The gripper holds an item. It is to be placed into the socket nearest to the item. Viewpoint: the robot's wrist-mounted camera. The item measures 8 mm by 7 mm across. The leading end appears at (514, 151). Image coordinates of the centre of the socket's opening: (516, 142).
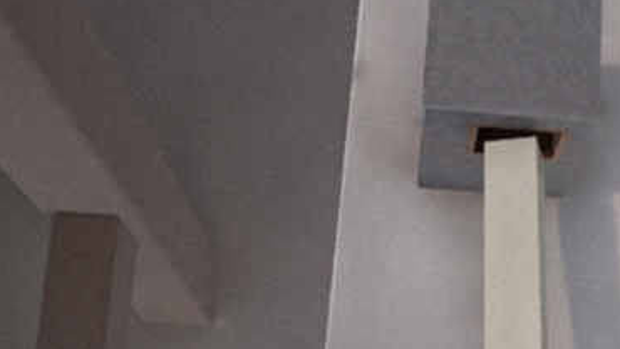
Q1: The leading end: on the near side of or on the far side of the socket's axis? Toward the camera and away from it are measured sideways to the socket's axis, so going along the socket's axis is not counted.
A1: Near side
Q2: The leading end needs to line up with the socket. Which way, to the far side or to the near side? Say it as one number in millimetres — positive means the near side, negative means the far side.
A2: -5
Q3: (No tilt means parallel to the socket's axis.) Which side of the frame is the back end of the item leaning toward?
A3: Right
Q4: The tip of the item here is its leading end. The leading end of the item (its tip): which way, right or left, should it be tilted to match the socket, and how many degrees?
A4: Right, 3°
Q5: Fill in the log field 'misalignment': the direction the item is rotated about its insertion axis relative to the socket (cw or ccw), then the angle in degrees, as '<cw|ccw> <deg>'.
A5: ccw 16
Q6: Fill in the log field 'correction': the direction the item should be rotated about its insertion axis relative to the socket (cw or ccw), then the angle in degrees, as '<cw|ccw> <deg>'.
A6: cw 16
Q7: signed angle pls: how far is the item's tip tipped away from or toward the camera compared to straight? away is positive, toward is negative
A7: +14°
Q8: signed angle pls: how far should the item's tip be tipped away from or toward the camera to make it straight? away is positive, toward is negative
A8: -14°
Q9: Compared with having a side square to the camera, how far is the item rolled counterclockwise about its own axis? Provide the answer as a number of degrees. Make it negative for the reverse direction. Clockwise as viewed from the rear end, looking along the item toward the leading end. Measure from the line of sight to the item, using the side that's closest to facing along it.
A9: 10
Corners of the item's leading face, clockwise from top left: (484, 142), (536, 136), (543, 161), (493, 166)
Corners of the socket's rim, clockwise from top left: (478, 126), (562, 133), (552, 158), (473, 152)
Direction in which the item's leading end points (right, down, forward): [-0.03, -0.90, 0.44]
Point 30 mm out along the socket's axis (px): (508, 327)
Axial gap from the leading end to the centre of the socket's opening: 3 mm
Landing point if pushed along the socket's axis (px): (515, 131)
